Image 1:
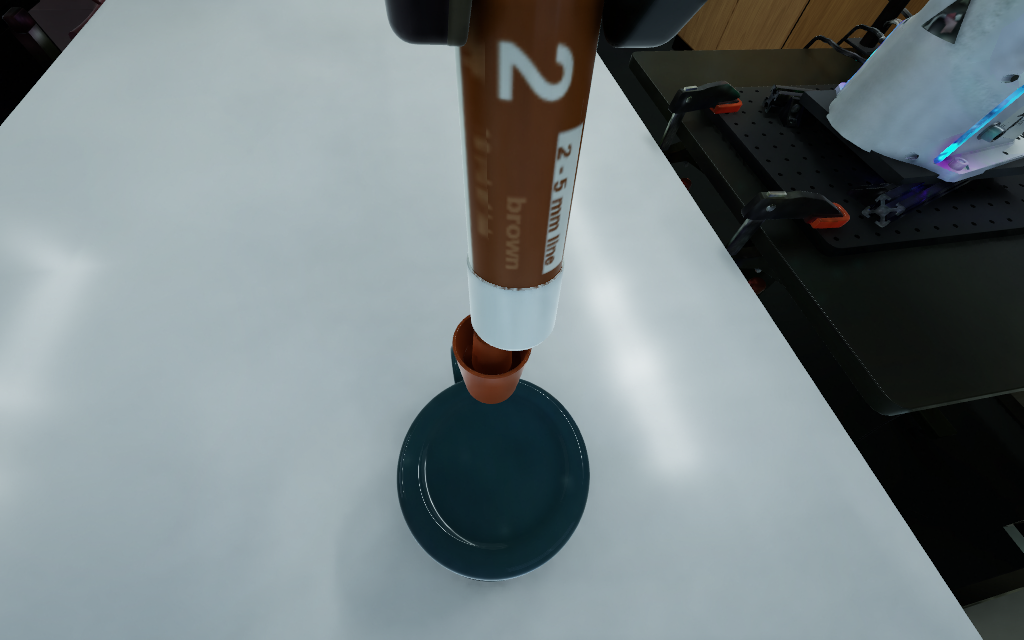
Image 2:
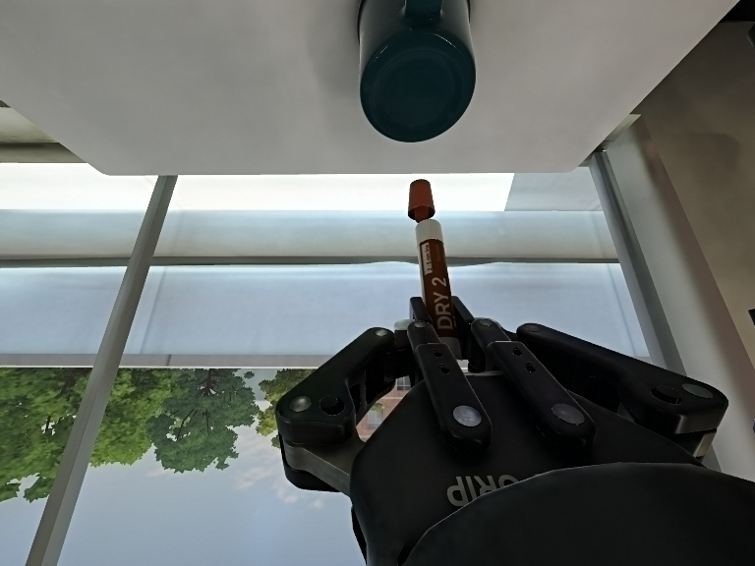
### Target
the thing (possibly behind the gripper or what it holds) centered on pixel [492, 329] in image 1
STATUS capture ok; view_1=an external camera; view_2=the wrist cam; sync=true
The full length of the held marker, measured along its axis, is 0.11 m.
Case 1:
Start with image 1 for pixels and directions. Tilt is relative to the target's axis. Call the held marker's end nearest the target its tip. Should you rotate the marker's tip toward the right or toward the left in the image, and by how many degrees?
Toward the left, 2°

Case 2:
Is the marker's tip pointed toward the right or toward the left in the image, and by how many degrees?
Toward the right, 2°

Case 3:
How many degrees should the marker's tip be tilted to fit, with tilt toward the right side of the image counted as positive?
-2°

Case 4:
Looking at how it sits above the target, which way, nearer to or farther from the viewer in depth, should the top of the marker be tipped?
Toward the viewer

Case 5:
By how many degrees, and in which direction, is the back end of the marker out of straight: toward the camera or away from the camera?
11°, away from the camera

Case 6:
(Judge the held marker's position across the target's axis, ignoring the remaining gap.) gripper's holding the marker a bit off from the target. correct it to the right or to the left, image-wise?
to the left

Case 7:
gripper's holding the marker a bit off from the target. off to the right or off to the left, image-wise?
to the right
